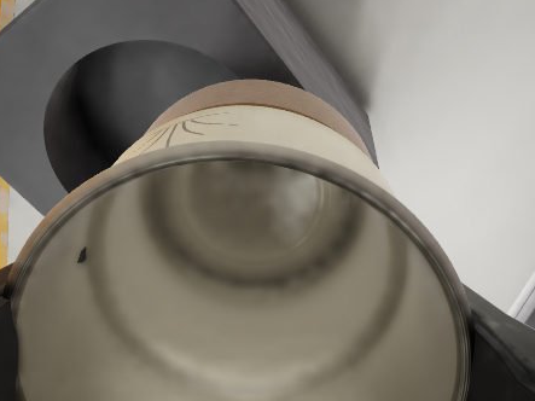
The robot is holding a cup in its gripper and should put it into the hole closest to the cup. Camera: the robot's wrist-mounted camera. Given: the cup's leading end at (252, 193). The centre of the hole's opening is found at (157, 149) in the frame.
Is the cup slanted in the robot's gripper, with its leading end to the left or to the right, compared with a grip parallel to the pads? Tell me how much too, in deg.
1° right
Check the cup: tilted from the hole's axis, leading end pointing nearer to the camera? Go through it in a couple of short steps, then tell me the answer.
Leading end at (252, 193)
50 mm back along its center line: (243, 275)
If it were straight, that would be at (238, 318)
The difference has a component of 39.0 px nearer to the camera
At about 3.43 px/mm, that's 39.0 / 3.43 = 11.4 mm
Its back end leans asin(11.4 / 50) = 13° that way, so its leading end points further from the camera
Final answer: no
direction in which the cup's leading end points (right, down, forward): [0.05, -0.32, 0.95]
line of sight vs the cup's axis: 21°
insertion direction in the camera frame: [0.07, -0.52, 0.85]
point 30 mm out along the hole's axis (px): (136, 204)
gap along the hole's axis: 17.2 mm
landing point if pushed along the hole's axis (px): (255, 162)
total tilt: 13°
